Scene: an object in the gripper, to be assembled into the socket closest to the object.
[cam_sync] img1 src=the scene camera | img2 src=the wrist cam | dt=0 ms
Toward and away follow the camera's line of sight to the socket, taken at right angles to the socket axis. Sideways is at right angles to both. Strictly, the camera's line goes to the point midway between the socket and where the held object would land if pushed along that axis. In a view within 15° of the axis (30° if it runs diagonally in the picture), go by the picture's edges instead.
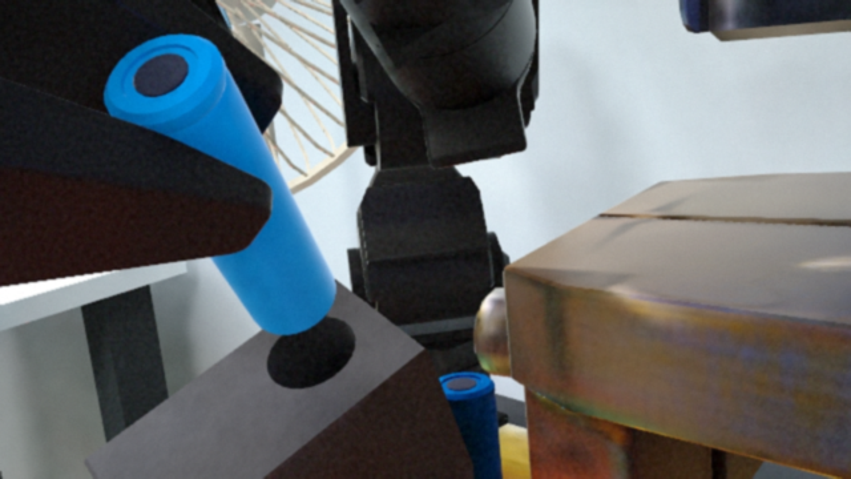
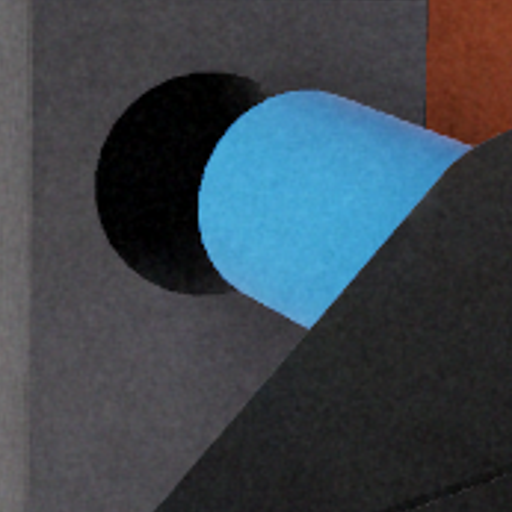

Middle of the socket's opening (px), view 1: x=311, y=351
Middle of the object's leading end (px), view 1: x=294, y=298
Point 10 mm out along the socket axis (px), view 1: x=290, y=311
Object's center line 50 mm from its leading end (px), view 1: x=159, y=72
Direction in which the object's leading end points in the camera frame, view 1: [0.19, 0.56, 0.81]
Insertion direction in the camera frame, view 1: [0.26, 0.73, 0.63]
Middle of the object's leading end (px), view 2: x=291, y=194
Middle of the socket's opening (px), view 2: x=208, y=184
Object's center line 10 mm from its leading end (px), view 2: x=367, y=229
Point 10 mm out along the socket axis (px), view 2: x=242, y=202
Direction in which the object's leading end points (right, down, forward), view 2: [-0.56, -0.18, 0.81]
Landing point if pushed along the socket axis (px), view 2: x=242, y=169
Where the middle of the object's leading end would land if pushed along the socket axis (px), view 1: x=323, y=354

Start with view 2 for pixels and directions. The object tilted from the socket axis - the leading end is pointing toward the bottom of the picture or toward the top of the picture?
Up

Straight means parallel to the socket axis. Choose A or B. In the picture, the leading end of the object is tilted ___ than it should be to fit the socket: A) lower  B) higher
B

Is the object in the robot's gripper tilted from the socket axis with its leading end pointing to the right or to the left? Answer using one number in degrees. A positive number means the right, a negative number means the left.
-13.5

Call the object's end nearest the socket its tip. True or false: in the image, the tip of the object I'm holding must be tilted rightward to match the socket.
True

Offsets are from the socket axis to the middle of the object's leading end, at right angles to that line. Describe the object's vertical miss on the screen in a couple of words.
Too far up

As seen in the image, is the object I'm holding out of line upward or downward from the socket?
upward

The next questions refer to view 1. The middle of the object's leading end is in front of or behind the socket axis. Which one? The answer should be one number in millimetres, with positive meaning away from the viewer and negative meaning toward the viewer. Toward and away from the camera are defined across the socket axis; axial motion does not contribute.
-2.0

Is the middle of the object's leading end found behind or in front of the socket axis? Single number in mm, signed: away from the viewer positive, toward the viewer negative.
-2.0
